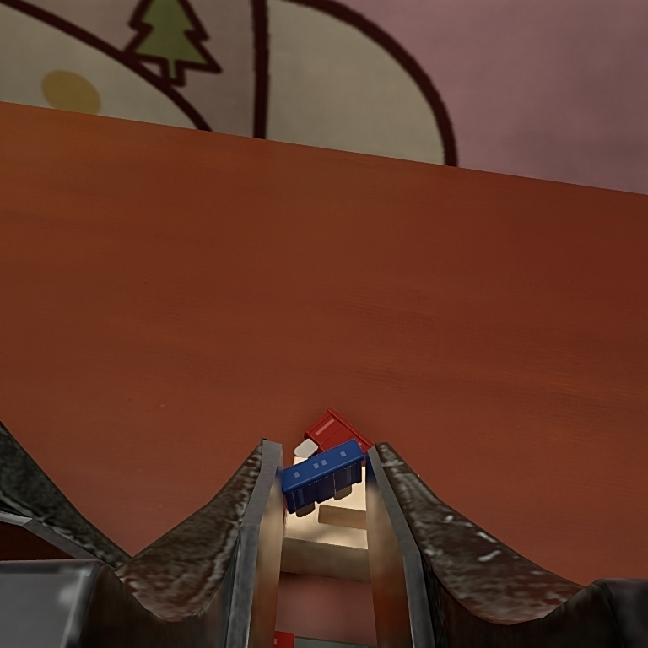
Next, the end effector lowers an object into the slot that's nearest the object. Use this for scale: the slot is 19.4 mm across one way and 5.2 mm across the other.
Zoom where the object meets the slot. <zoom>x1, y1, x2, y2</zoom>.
<zoom>190, 358, 480, 648</zoom>
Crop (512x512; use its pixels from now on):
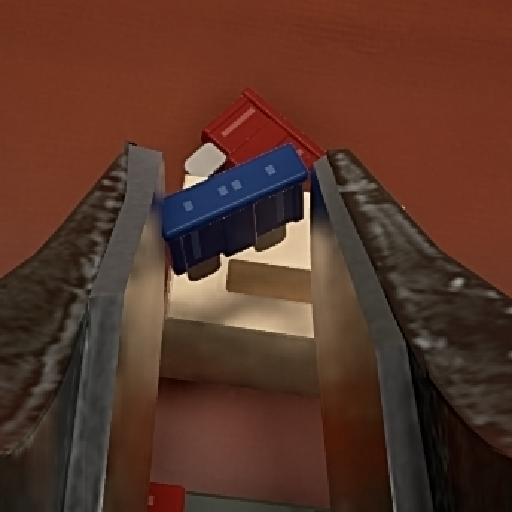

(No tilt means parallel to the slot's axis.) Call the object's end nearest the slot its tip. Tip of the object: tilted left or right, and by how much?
Right by 9.6°

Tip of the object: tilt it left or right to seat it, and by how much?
Left by 9.6°

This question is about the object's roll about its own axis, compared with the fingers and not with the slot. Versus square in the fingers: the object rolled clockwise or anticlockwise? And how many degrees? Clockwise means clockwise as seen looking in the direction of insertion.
anticlockwise, 24.8 deg

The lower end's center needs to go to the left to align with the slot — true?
no

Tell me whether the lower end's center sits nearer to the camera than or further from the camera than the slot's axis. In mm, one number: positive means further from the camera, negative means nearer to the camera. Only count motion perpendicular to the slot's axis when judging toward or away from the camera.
-7

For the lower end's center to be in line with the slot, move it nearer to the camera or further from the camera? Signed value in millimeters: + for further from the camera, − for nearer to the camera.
7

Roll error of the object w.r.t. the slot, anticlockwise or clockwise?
anticlockwise

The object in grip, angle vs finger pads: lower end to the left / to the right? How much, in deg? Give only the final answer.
right, 4.2 deg
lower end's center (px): [237, 260]
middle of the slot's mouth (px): [292, 284]
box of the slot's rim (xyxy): [225, 258, 357, 310]
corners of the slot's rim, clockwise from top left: [228, 258], [357, 277], [356, 310], [225, 291]
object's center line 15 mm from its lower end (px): [231, 206]
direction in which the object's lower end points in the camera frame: [0.05, 0.65, 0.76]
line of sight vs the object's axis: 25.9 deg
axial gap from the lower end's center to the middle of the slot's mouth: 16 mm
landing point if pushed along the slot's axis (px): [223, 309]
